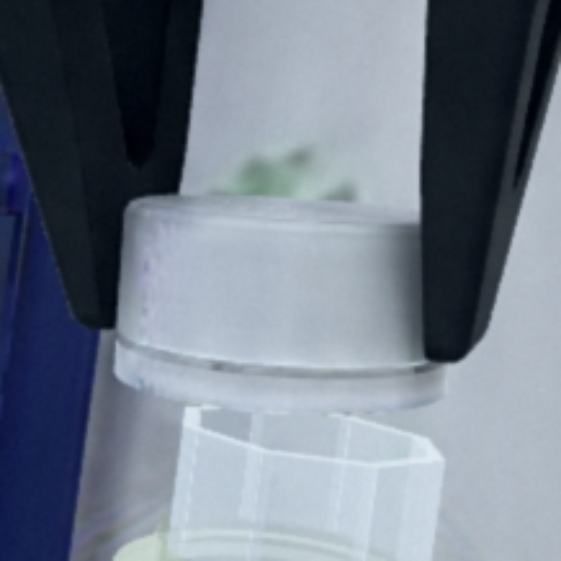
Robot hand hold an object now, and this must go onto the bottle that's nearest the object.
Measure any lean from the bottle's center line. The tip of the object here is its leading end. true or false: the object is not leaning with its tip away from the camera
false
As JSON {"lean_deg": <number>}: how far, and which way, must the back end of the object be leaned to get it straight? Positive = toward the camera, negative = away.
{"lean_deg": -3}
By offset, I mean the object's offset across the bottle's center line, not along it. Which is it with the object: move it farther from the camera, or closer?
Move it closer to the camera, 4.1 mm.
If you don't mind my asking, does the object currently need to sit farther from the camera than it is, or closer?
closer
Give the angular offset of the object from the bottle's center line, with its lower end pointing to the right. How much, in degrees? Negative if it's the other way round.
4
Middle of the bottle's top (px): (309, 432)
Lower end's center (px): (280, 376)
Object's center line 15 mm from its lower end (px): (289, 216)
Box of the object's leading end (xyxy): [115, 346, 445, 415]
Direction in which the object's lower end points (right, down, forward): [-0.06, 1.00, 0.07]
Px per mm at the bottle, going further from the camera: 2.0
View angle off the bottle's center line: 80°
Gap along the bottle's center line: 4.0 mm
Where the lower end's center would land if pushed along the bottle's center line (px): (274, 419)
